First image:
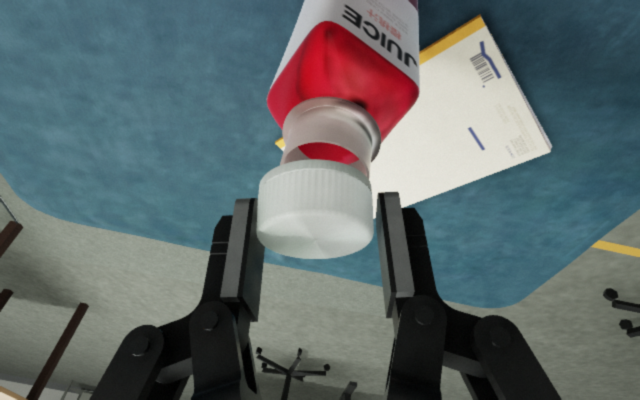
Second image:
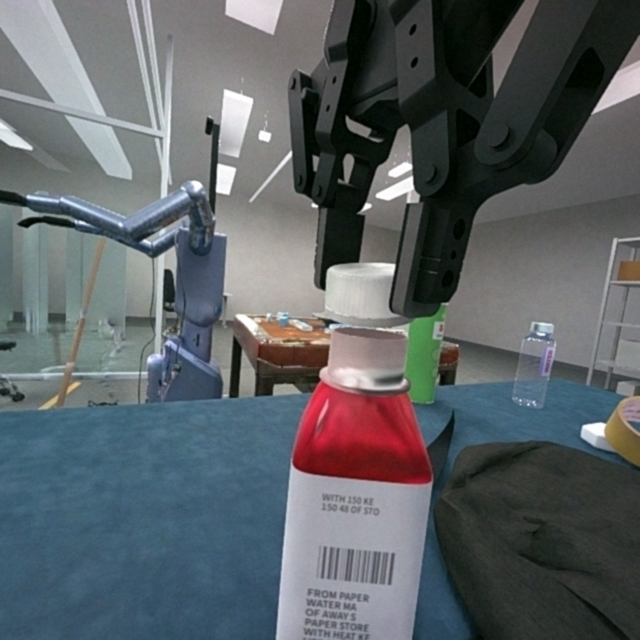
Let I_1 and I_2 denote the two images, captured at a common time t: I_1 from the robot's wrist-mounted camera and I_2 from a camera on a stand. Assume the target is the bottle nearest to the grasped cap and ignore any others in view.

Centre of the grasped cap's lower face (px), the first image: (315, 190)
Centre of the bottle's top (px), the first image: (324, 174)
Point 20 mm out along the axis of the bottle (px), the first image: (316, 216)
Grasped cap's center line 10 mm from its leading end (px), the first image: (315, 215)
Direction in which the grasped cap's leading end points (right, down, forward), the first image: [-0.01, -0.88, 0.48]
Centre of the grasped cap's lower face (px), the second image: (369, 312)
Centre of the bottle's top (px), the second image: (369, 332)
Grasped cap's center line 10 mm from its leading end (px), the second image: (371, 290)
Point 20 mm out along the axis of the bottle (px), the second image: (374, 287)
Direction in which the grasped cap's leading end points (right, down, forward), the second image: [0.00, 0.95, 0.32]
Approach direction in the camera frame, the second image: [-0.09, 0.99, 0.10]
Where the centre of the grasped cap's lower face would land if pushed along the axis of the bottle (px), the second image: (367, 331)
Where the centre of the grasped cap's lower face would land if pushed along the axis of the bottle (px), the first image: (319, 173)
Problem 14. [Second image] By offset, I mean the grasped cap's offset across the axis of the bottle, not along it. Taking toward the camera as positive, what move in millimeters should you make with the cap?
1.8 mm
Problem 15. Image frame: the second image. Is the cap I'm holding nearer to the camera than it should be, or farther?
It's farther than it should be.
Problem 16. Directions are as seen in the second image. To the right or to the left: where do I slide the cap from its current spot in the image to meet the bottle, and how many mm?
To the right, 1.0 mm
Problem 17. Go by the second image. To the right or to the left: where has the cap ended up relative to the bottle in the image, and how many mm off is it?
To the left, 1.0 mm
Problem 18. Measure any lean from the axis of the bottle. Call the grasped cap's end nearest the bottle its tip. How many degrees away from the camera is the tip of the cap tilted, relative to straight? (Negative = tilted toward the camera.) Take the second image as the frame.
14°
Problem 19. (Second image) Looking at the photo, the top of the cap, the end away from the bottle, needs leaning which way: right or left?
right
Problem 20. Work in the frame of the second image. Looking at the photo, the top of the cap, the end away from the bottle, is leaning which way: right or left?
left
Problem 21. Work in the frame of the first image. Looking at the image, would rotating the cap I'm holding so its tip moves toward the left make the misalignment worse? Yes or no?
Yes
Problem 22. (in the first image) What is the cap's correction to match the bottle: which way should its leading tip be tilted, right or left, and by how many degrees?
Right, 10 degrees
